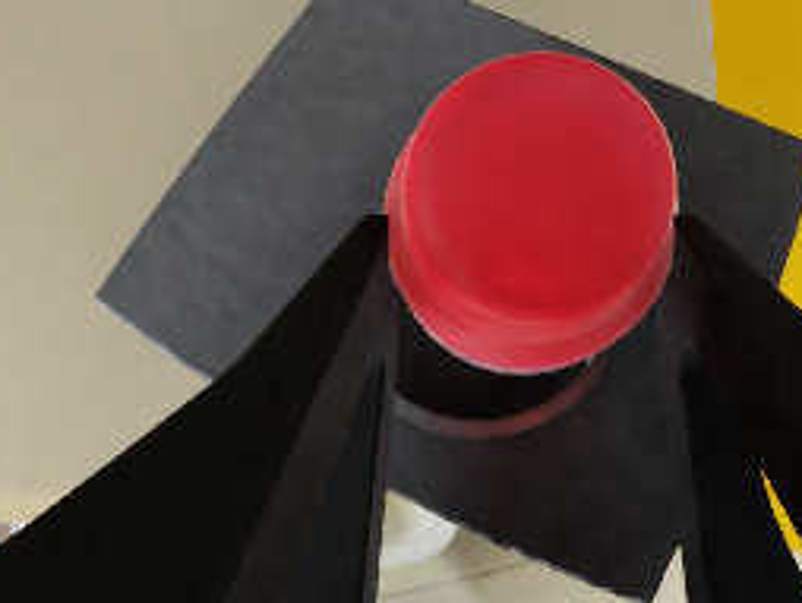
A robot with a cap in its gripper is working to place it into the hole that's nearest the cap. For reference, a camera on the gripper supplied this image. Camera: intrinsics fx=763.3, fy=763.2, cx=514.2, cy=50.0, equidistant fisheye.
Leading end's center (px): (525, 243)
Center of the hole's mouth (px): (480, 287)
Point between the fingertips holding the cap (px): (529, 254)
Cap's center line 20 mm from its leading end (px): (533, 204)
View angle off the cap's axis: 12°
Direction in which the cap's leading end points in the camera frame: [-0.03, 0.45, 0.89]
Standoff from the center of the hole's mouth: 3.8 mm
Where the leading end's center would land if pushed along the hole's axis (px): (524, 252)
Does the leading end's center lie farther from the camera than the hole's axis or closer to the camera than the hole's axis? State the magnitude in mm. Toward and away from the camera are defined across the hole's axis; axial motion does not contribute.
5.3 mm farther
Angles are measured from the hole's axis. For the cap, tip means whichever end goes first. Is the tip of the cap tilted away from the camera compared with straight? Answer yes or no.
yes
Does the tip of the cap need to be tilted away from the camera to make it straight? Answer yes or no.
no
